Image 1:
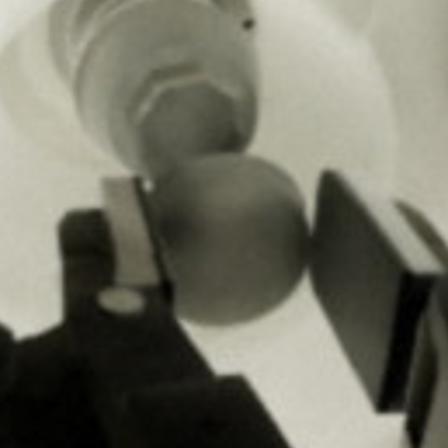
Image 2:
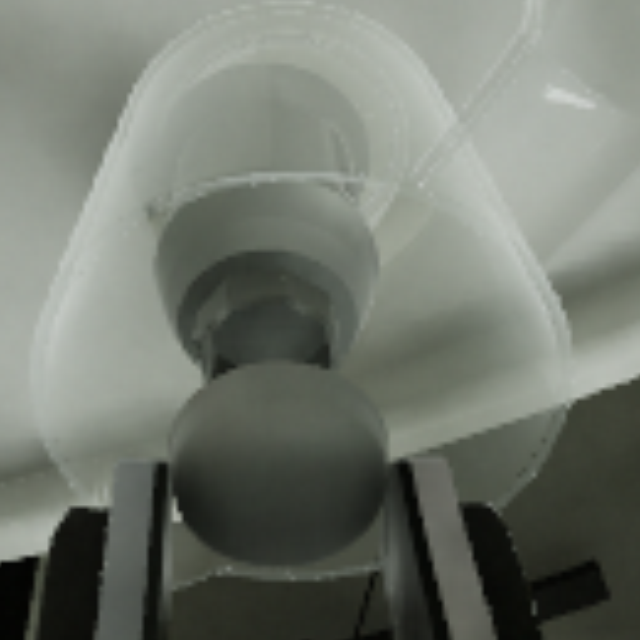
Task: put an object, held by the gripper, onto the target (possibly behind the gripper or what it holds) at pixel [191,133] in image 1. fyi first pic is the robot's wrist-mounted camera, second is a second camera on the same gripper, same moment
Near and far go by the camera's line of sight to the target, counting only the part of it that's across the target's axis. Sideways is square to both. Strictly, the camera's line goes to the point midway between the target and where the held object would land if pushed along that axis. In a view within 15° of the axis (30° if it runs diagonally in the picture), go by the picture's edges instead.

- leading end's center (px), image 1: (219, 231)
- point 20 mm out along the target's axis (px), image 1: (213, 177)
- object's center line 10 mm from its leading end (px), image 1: (230, 268)
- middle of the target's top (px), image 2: (268, 354)
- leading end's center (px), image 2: (278, 454)
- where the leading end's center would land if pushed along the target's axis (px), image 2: (273, 327)
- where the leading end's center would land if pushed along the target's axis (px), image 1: (187, 160)

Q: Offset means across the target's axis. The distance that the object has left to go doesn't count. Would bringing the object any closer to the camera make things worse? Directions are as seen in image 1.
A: No

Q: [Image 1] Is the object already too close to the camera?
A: No

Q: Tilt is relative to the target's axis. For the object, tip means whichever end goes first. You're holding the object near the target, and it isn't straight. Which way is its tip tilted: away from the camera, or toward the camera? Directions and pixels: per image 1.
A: toward
